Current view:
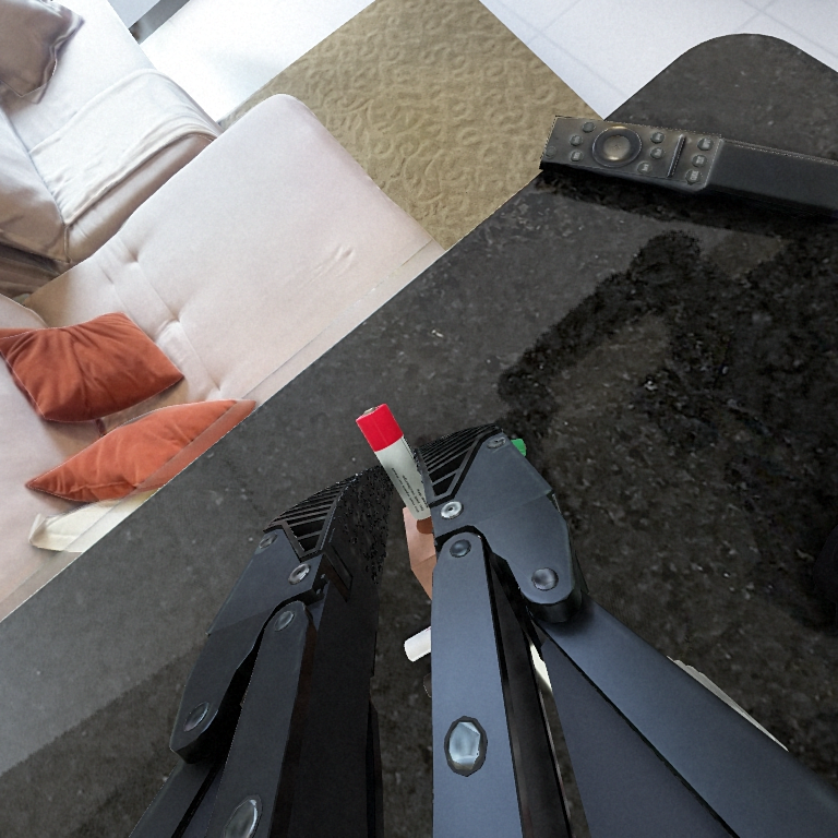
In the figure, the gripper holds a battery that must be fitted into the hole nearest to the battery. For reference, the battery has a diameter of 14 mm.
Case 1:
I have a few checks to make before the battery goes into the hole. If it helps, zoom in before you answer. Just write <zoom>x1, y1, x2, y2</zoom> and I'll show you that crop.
<zoom>350, 380, 540, 570</zoom>
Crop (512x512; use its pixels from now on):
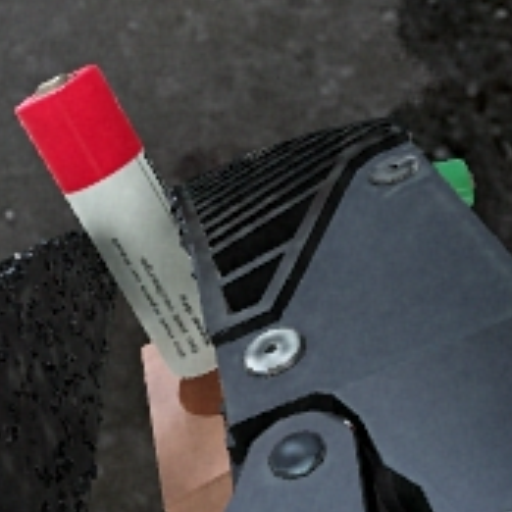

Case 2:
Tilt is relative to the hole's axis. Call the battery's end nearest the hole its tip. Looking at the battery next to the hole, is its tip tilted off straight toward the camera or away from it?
Its tip is tilted off toward the camera.

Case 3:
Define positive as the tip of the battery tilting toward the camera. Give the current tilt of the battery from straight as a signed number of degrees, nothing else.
6

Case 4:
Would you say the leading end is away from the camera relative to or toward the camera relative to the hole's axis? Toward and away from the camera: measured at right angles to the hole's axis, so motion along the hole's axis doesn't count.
away

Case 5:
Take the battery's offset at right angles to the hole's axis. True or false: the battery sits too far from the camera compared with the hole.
True

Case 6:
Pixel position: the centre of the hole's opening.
x=232, y=370

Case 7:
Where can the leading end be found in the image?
x=209, y=350

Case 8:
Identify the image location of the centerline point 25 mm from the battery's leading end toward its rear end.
x=133, y=220

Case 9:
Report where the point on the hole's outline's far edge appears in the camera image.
x=215, y=342

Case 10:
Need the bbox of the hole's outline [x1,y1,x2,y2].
[177, 328, 287, 416]

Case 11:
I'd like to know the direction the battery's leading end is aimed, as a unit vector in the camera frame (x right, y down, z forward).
[0.48, 0.86, 0.18]

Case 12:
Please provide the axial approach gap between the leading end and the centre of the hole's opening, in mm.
4.3 mm

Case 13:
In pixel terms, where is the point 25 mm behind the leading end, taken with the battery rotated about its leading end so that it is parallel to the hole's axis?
x=136, y=224

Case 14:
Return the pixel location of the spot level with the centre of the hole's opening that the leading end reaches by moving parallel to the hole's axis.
x=220, y=370

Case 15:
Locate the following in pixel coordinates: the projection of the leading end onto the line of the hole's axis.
x=220, y=349
